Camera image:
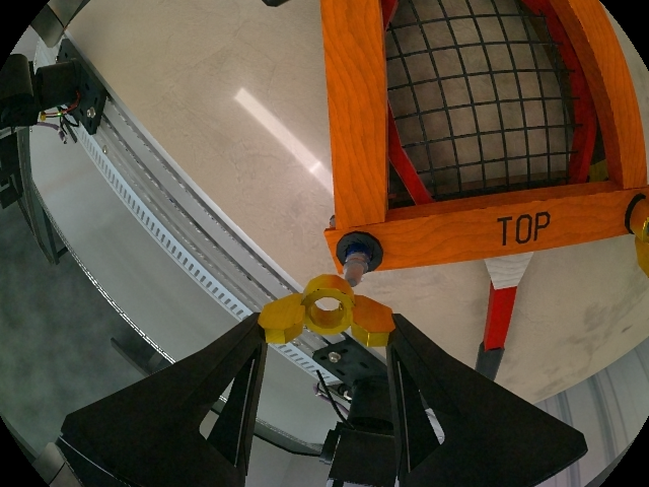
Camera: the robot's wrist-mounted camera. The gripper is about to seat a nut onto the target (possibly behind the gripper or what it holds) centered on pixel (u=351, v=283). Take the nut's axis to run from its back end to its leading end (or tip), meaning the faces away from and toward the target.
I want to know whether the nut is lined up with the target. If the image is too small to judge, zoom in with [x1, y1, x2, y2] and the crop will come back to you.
[280, 240, 390, 350]
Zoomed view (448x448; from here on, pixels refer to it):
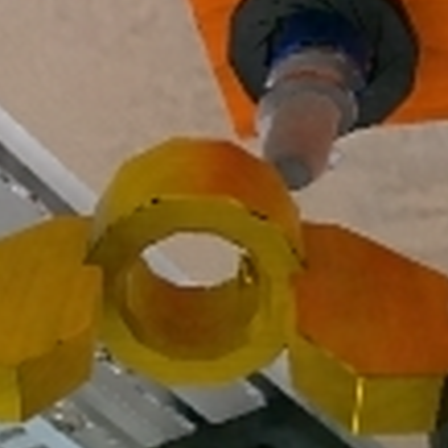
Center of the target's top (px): x=289, y=175
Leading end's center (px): x=197, y=229
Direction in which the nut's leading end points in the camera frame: [0.04, -0.28, 0.96]
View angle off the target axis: 42°
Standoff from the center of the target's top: 10.5 mm
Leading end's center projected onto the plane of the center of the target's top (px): x=219, y=168
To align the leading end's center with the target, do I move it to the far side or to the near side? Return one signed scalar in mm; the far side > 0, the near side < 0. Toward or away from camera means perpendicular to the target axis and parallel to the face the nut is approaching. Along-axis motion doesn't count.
-2.4
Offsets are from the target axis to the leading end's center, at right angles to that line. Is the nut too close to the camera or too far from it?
Too far
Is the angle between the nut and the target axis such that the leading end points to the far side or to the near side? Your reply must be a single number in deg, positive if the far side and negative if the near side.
+18
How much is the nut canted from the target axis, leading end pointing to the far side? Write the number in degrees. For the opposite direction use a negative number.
+18
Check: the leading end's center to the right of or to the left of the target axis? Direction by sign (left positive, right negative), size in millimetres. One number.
+7.9
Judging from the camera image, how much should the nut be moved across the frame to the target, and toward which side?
7.9 mm toward the right
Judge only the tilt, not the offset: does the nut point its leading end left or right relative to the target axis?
Left
